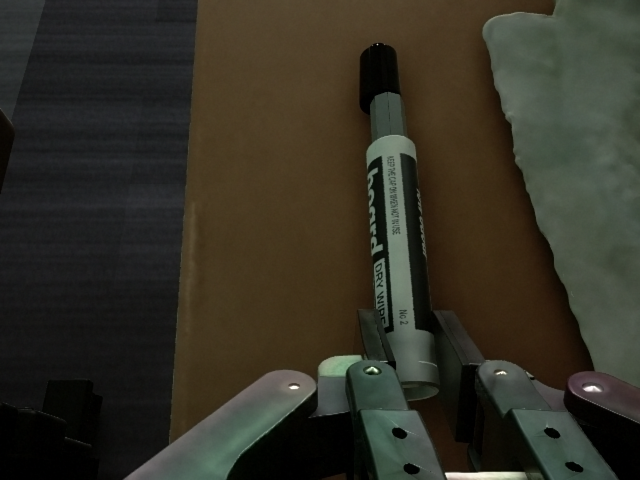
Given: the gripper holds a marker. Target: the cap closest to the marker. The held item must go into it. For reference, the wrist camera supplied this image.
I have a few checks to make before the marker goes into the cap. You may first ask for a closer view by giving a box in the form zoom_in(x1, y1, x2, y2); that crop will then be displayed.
zoom_in(290, 10, 480, 200)
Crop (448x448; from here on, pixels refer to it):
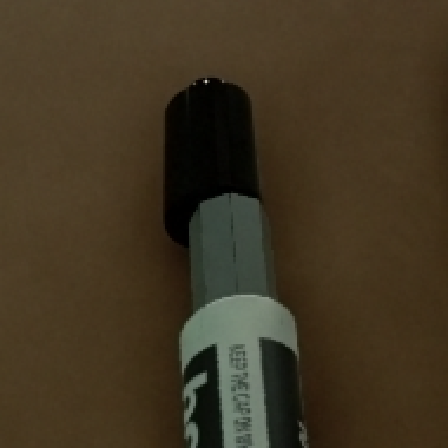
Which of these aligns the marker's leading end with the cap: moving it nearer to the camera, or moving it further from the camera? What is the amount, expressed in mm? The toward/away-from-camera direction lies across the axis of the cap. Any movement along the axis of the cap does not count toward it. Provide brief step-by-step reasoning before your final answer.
Leading end at (228, 222), cap at (213, 218)
Gap along the axis ≈ 4.2 mm
Pushed straight in, it lands at (227, 203)
Its miss has a component of 14.4 px nearer to the camera
Scale that way ≈ 3.87 px/mm
Offset = 14.4 / 3.87 = 3.7 mm
Answer: Further, 3.7 mm
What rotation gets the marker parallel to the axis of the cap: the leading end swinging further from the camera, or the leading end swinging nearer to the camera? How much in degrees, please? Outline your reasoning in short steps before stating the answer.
Leading end at (228, 222)
30 mm back along its center line: (239, 359)
If it were straight, that would be at (237, 369)
The difference has a component of 9.7 px nearer to the camera
At about 3.55 px/mm, that's 9.7 / 3.55 = 2.7 mm
Its rear end leans asin(2.7 / 30) = 5° that way, so its leading end points further from the camera
Answer: Nearer, 5°
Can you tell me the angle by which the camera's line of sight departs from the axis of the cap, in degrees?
50°
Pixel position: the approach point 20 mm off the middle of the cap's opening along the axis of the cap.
(218, 312)
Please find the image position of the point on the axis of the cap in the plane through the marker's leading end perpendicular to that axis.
(214, 237)
